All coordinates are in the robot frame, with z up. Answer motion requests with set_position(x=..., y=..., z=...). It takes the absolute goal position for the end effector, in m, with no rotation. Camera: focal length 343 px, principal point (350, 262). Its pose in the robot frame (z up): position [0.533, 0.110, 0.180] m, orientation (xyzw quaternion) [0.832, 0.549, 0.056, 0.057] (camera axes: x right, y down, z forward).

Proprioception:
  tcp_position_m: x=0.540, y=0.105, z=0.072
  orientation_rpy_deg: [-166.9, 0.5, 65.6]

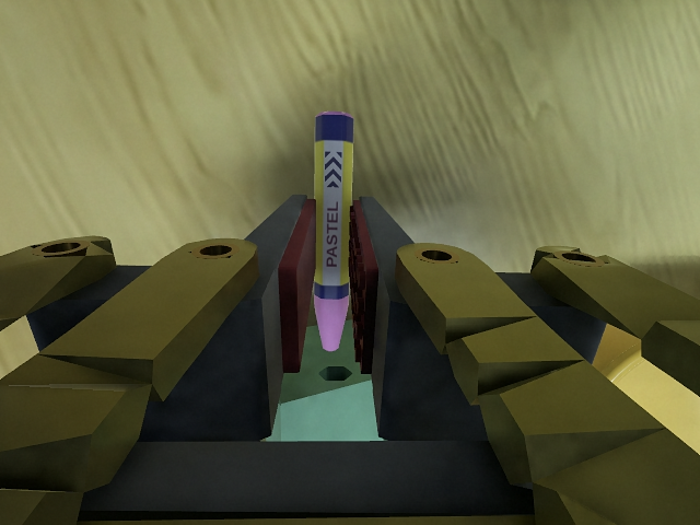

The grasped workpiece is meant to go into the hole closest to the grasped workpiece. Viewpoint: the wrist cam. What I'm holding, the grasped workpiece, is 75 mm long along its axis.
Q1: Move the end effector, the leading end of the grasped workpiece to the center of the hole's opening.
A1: set_position(x=0.552, y=0.101, z=0.065)
